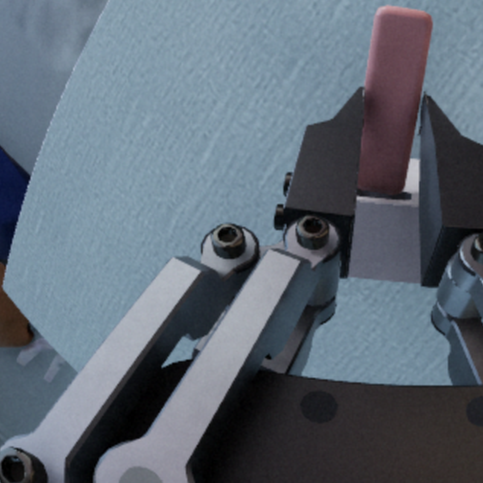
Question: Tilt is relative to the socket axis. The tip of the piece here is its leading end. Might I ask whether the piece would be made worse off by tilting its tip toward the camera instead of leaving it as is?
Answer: No

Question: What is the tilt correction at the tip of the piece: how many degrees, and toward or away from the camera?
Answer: 12.3° toward the camera

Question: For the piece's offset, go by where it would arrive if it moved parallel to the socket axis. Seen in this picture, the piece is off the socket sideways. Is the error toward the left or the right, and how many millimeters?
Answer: Toward the left, 1.8 mm

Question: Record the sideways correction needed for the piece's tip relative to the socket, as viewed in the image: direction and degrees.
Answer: Right, 4.5°

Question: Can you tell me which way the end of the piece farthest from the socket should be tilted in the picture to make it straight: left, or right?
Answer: Left

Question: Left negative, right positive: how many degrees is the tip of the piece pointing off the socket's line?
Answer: -4.5°
